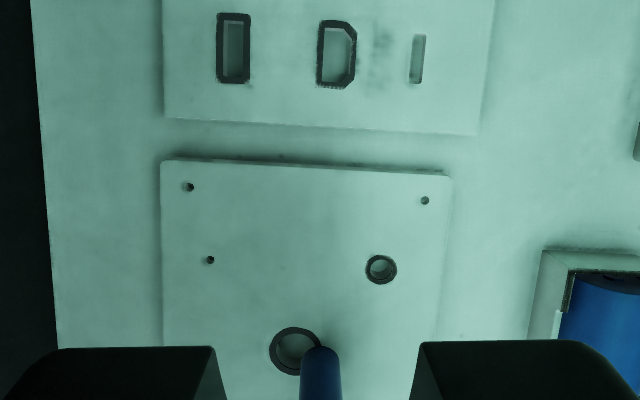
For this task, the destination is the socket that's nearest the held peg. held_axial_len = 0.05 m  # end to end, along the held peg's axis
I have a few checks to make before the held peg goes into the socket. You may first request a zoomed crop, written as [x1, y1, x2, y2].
[240, 230, 410, 400]
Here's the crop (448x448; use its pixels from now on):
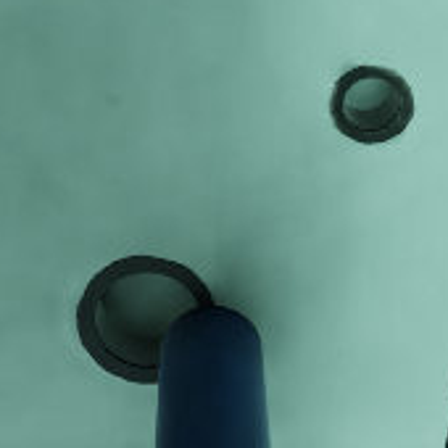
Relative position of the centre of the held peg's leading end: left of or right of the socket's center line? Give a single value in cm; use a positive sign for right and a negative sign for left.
+1.02
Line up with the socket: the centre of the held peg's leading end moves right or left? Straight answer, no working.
left
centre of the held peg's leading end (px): [211, 350]
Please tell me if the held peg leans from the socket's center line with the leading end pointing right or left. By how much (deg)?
0.0 degrees
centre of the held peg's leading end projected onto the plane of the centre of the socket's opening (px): [211, 343]
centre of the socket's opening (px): [147, 321]
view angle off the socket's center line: 31.8 degrees
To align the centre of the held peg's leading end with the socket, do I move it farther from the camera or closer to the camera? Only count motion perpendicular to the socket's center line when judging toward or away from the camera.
closer
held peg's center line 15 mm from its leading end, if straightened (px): [212, 410]
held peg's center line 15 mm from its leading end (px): [212, 408]
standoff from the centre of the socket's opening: 0.17 cm
